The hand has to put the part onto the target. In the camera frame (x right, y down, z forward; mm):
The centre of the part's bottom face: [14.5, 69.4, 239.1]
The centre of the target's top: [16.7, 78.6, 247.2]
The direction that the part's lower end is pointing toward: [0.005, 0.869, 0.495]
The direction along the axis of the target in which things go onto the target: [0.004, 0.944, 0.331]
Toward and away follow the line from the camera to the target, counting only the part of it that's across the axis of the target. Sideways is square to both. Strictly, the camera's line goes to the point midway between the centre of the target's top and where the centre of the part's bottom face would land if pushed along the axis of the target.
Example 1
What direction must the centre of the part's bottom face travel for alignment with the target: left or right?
right
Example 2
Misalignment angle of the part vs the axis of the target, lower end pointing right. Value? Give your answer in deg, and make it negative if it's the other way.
-1
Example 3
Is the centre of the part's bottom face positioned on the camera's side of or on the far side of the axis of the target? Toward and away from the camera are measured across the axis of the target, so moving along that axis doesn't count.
camera's side
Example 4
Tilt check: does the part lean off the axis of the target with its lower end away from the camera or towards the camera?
away
